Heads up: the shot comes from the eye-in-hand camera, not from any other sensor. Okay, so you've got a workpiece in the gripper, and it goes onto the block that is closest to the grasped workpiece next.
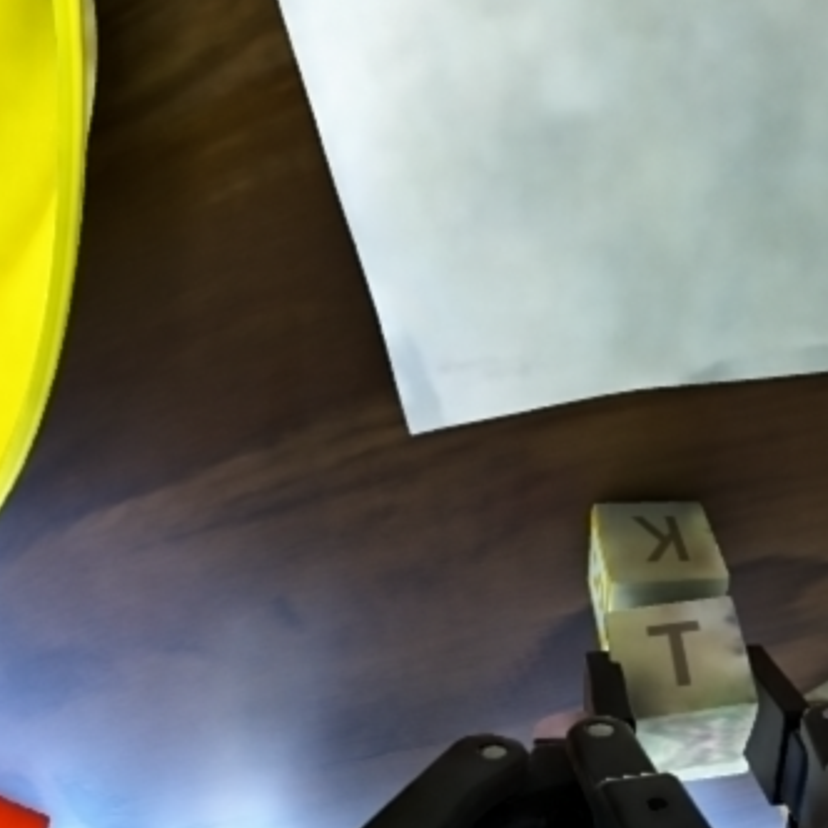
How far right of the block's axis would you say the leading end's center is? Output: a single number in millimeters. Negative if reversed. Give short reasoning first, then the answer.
Leading end at (669, 643), block at (665, 621)
Gap along the axis ≈ 5.8 mm
Pushed straight on, it lands at (664, 625)
Its miss has a component of 1.7 px left
Scale that way ≈ 4.03 px/mm
Offset = 1.7 / 4.03 = 0.4 mm
Answer: -0.4
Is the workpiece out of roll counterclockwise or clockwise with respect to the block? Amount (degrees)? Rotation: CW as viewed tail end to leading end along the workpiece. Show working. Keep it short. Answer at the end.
Across its leading end, its midline runs from (608, 650) to (729, 635)
Matched to the block, that would run from (608, 644) to (728, 641)
So it's rolled about 9° counterclockwise
Answer: 9° counterclockwise
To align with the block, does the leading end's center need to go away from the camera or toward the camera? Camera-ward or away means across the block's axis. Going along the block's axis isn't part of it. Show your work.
Leading end at (669, 643), block at (665, 621)
Gap along the axis ≈ 5.8 mm
Pushed straight on, it lands at (664, 625)
Its miss has a component of 3.9 px away from the camera
Scale that way ≈ 2.6 px/mm
Offset = 3.9 / 2.6 = 1.5 mm
Answer: toward
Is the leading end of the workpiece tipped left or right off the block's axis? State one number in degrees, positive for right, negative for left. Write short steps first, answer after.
Leading end at (669, 643)
30 mm back along its center line: (688, 747)
If it were straight, that would be at (694, 746)
The difference has a component of 6.4 px left
At about 4.55 px/mm, that's 6.4 / 4.55 = 1.4 mm
Its tail end leans asin(1.4 / 30) = 3° that way, so its leading end points right
Answer: 3
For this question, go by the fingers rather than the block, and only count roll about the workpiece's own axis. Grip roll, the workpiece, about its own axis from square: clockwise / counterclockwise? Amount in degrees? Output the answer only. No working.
8° counterclockwise
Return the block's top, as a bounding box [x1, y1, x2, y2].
[602, 576, 732, 662]
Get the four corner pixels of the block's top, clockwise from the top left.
(611, 582), (732, 576), (711, 655), (602, 662)
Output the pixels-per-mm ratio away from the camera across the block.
2.6
